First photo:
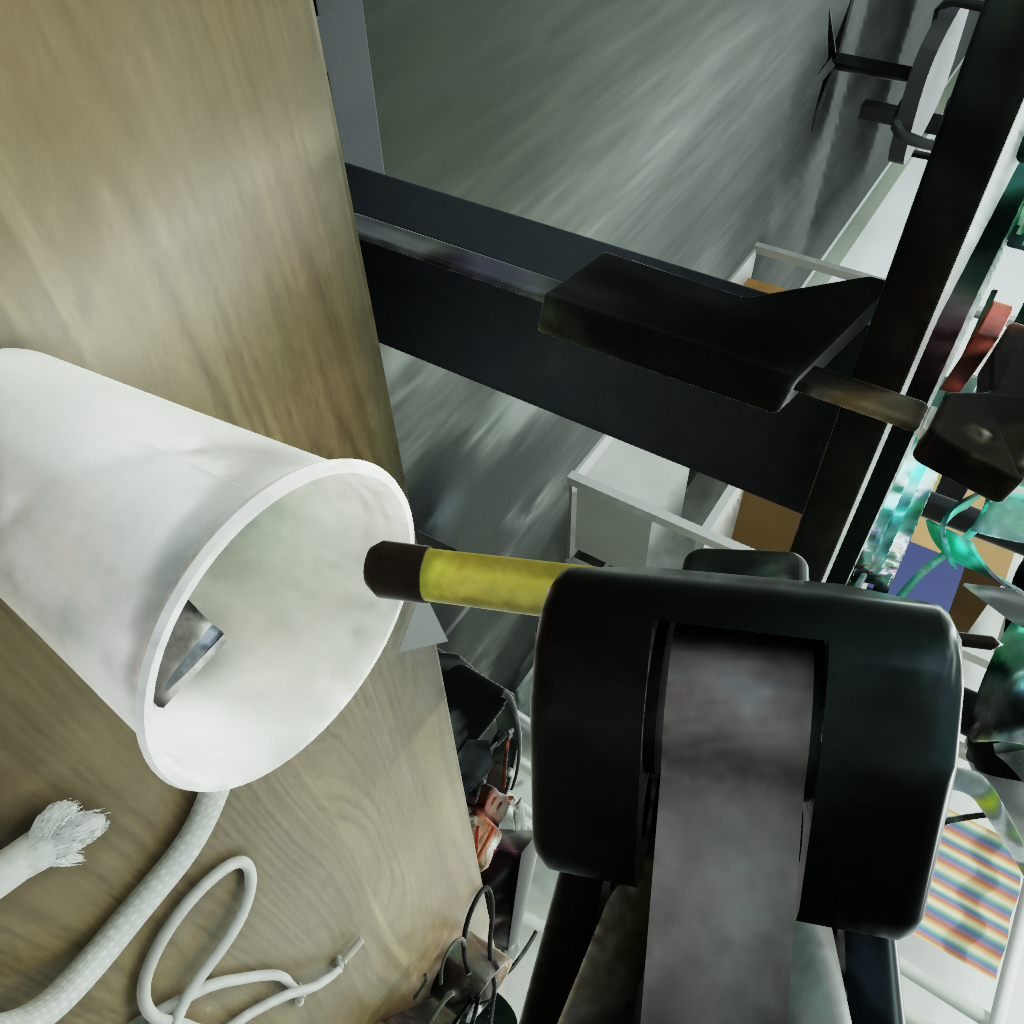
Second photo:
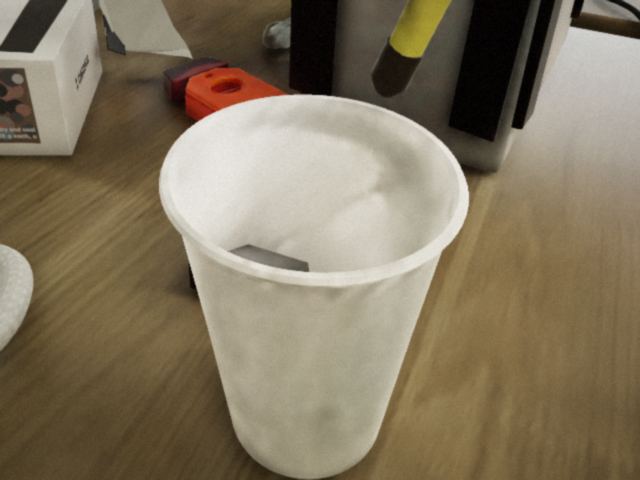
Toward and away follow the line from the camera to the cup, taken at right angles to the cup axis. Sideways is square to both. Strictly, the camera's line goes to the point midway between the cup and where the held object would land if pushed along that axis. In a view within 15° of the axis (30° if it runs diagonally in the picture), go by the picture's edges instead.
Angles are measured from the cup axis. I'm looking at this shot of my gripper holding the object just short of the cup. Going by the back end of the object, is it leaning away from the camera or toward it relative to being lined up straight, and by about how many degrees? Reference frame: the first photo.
Away from the camera, 2.6°
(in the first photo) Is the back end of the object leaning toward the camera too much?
No
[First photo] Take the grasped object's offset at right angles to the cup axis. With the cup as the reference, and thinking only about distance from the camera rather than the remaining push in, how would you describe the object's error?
Closer to the camera than the target
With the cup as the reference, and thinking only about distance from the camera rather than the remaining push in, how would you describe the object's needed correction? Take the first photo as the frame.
Further from the camera
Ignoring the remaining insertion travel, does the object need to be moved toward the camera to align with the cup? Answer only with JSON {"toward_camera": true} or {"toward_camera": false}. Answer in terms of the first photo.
{"toward_camera": false}
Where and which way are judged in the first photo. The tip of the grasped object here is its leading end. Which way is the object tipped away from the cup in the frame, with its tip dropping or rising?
dropping
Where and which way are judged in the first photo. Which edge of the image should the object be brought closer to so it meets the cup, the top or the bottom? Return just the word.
bottom
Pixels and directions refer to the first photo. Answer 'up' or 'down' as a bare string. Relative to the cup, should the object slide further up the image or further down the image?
down
